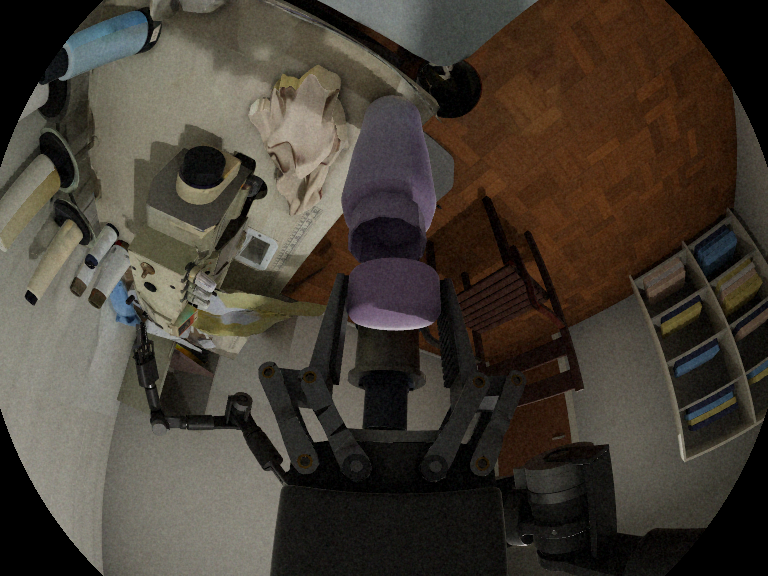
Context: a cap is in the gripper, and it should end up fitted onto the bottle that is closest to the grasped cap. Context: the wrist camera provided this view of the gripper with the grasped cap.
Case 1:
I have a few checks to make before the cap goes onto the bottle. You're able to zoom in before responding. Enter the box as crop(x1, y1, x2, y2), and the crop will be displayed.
crop(300, 200, 480, 380)
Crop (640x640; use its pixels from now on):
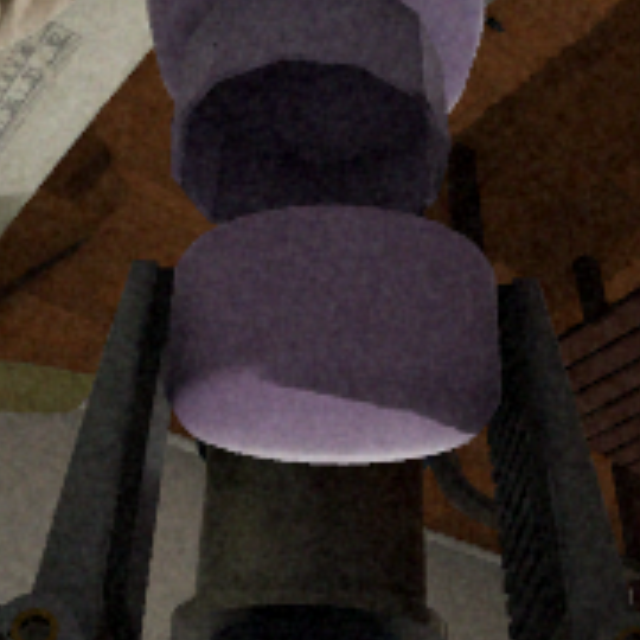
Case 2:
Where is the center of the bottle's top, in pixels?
(308, 162)
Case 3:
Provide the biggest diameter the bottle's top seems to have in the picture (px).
278
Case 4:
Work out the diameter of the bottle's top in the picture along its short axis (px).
197
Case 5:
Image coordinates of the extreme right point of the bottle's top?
(449, 167)
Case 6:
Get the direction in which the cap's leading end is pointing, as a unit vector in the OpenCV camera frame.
[0.03, -0.92, 0.38]
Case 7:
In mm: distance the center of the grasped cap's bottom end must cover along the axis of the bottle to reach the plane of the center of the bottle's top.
16.0 mm
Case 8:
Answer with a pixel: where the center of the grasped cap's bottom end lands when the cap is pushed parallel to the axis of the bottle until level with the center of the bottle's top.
(335, 211)
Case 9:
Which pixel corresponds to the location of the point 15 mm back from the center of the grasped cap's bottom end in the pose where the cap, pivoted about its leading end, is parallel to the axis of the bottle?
(333, 350)
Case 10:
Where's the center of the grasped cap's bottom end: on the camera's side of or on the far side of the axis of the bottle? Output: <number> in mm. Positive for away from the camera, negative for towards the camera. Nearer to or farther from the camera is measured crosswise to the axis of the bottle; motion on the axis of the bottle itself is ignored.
12.7
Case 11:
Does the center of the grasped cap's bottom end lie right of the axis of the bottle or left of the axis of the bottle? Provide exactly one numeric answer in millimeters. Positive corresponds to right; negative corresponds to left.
5.2
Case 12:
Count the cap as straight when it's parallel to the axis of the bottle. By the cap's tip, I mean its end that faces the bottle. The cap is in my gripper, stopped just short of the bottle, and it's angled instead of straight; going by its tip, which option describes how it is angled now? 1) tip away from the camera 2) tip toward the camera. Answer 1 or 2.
2
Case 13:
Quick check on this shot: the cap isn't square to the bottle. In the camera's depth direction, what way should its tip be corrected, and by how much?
Away from the camera, 14°
